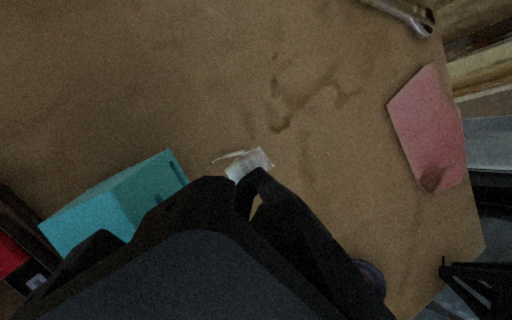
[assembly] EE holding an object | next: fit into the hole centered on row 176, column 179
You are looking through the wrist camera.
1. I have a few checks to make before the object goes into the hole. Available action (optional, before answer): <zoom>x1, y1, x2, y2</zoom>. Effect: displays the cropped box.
<zoom>130, 150, 280, 300</zoom>
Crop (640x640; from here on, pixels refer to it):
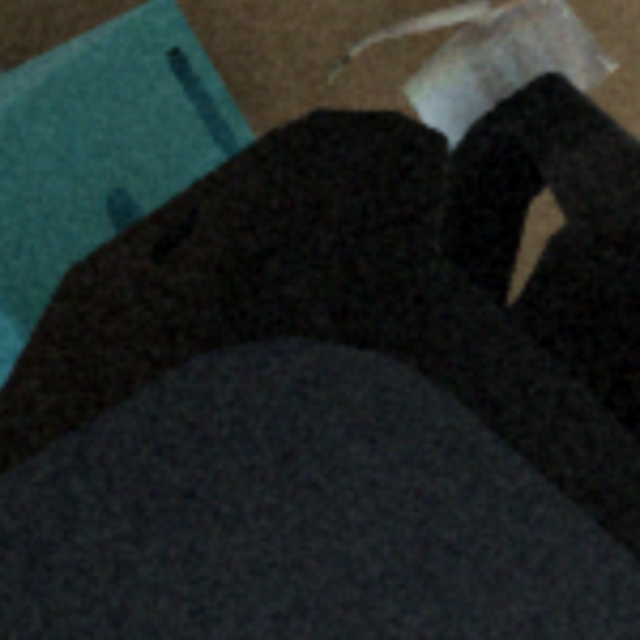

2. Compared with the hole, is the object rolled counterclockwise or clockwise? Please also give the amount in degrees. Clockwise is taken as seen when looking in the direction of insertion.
Counterclockwise, 3°

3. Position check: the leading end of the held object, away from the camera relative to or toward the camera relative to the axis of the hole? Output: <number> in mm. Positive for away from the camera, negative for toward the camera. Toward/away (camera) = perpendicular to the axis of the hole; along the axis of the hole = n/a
-9

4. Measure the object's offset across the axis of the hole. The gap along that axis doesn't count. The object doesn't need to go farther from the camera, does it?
Yes, it does.

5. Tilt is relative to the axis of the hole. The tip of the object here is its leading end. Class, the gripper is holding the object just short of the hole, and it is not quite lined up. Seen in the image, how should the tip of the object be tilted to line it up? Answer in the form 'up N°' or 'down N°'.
up 5°

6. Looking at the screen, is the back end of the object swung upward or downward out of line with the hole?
upward
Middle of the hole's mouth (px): [210, 114]
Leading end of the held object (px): [427, 126]
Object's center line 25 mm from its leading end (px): [580, 33]
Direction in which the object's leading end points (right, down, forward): [-0.85, 0.52, 0.01]
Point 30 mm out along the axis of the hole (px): [389, 26]

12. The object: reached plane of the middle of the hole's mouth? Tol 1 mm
No
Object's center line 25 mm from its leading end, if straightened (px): [588, 48]
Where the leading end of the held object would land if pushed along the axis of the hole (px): [236, 219]
